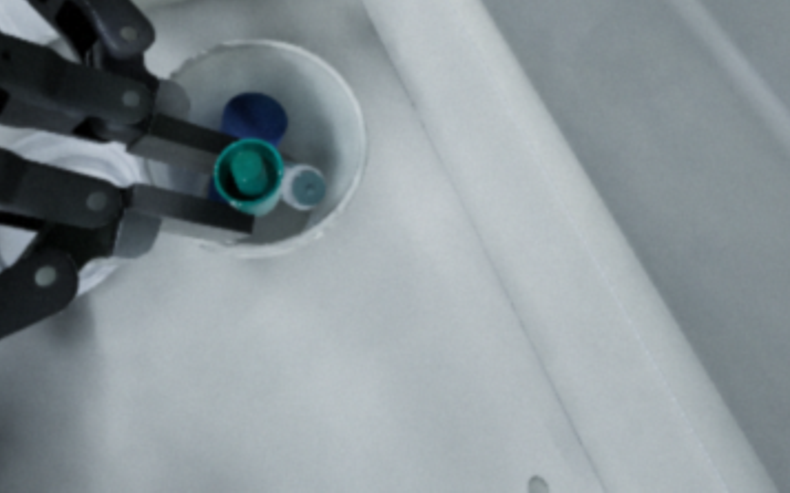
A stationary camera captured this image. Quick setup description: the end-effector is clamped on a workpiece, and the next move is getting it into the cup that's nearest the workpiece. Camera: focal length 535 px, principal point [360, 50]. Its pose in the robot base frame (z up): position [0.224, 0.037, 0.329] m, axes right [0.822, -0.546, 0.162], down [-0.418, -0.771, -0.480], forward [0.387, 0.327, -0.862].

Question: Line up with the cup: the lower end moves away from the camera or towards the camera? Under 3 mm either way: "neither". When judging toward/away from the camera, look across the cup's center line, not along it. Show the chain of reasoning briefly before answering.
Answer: Lower end at [256, 192], cup at [257, 135]
Gap along the axis ≈ 35.1 mm
Pushed straight in, it lands at [256, 215]
Its miss has a component of 80.4 px towards the camera
Scale that way ≈ 2.56 px/mm
Offset = 80.4 / 2.56 = 31.4 mm
Final answer: Away

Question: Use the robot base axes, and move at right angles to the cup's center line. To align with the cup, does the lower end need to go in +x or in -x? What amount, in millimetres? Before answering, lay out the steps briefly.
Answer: Move right ≈ 0.7 mm, along [0.89, -0.46, 0.00]
Move away from the camera ≈ 31.4 mm, along [0.46, 0.89, 0.00]
x: 0.7 × 0.89 + 31.4 × 0.46 = 15.1 mm
Final answer: +x, 15.1 mm

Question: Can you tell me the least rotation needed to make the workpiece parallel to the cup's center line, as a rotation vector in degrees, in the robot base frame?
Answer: [3, 4, 0]

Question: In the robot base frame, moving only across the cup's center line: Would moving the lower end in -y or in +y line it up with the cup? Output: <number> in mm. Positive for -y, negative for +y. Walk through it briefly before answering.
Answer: Move right ≈ 0.7 mm, along [0.89, -0.46, 0.00]
Move away from the camera ≈ 31.4 mm, along [0.46, 0.89, 0.00]
y: 0.7 × -0.46 + 31.4 × 0.89 = 27.6 mm
Final answer: -27.6

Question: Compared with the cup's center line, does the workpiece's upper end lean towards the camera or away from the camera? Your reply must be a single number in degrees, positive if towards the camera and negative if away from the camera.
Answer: -1

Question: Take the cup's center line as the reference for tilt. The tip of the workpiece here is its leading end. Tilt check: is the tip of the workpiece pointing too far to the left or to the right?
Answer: right

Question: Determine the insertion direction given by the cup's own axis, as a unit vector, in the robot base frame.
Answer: [0.00, 0.00, -1.00]

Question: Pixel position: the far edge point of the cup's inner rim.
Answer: [255, 42]

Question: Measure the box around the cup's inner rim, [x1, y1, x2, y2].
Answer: [145, 44, 361, 244]

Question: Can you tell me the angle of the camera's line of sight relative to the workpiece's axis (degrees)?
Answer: 16 degrees

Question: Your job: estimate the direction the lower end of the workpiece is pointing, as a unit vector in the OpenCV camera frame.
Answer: [-0.08, 0.49, 0.87]

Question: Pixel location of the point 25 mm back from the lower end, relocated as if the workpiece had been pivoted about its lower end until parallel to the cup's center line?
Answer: [255, 169]
